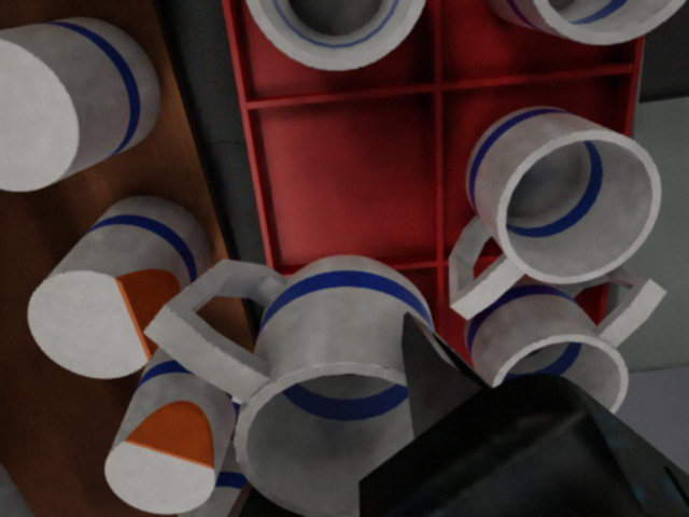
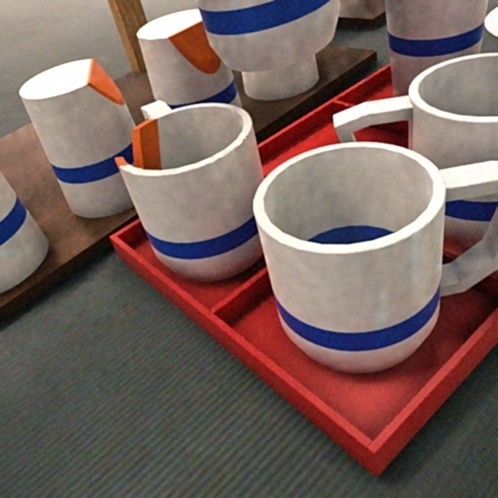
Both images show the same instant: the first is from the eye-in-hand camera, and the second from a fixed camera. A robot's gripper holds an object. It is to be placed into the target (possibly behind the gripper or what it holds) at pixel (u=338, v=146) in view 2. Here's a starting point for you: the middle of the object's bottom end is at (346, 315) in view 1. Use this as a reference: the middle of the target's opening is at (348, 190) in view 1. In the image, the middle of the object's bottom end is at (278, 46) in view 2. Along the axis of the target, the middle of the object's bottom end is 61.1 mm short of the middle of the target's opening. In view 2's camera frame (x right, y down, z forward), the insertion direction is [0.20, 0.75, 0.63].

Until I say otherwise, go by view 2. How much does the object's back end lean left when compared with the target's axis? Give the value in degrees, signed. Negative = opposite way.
4
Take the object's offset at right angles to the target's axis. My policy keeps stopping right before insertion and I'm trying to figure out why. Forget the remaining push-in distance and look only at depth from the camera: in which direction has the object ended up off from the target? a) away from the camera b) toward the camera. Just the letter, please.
b
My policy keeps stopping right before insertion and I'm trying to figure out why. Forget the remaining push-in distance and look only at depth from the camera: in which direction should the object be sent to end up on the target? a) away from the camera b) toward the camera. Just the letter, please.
a
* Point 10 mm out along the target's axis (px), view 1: (349, 197)
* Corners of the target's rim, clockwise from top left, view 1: (246, 109), (435, 90), (437, 261), (274, 276)
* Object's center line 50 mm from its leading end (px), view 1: (347, 426)
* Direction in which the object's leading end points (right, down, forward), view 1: [0.00, -0.48, 0.88]
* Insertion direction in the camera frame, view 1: [-0.02, -0.43, 0.90]
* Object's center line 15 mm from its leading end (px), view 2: (270, 10)
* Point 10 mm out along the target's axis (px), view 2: (336, 129)
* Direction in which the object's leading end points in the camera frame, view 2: [0.26, 0.72, 0.64]
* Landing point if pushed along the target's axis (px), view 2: (298, 166)
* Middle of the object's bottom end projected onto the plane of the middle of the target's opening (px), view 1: (343, 244)
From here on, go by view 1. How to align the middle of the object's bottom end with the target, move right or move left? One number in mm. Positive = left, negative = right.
-4
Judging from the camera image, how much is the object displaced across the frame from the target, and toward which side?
4 mm toward the left
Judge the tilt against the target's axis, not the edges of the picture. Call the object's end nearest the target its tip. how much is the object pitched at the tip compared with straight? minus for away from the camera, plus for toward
+4°
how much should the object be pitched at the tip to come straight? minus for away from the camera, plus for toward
-4°
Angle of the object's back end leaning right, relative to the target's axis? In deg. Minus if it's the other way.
-1
